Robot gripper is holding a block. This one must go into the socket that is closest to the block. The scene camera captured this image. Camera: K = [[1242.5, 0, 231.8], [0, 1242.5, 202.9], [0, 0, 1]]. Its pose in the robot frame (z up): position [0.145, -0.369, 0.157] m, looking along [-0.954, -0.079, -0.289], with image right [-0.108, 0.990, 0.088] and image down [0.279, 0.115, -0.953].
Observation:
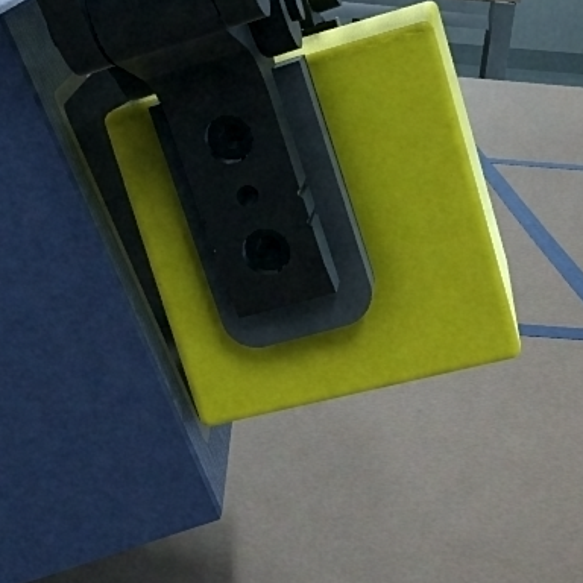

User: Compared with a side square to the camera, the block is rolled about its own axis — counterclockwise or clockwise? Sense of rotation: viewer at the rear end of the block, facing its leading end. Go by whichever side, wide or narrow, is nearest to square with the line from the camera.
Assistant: Counterclockwise
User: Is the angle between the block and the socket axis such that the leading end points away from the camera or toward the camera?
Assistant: Away
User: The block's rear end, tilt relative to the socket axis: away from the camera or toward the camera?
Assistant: Toward
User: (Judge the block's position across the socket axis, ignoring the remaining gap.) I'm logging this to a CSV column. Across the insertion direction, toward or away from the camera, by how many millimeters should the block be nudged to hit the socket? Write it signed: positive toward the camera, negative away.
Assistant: -9.8
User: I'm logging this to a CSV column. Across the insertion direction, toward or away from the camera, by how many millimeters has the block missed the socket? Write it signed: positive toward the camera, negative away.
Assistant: 9.8
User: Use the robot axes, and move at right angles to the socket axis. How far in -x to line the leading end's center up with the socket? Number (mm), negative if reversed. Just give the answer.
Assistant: +10.5
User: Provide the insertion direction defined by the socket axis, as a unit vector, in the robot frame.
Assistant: [0.06, -0.89, -0.45]
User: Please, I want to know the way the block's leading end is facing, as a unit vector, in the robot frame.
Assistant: [-0.04, -0.92, -0.39]
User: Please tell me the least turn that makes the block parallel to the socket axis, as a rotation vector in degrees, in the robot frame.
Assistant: [4, -2, 5]
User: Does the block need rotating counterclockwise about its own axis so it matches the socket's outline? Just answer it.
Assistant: Yes
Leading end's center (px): [185, 236]
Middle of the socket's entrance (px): [154, 220]
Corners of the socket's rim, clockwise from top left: [114, 47], [222, 304], [202, 426], [62, 105]
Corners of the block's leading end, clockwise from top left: [99, 115], [172, 75], [251, 329], [201, 431]
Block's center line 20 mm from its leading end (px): [299, 206]
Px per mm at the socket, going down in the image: 5.7
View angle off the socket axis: 78°
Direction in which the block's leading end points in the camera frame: [-0.94, 0.25, 0.22]
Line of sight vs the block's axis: 75°
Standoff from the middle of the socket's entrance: 6.1 mm
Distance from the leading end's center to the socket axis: 10.8 mm
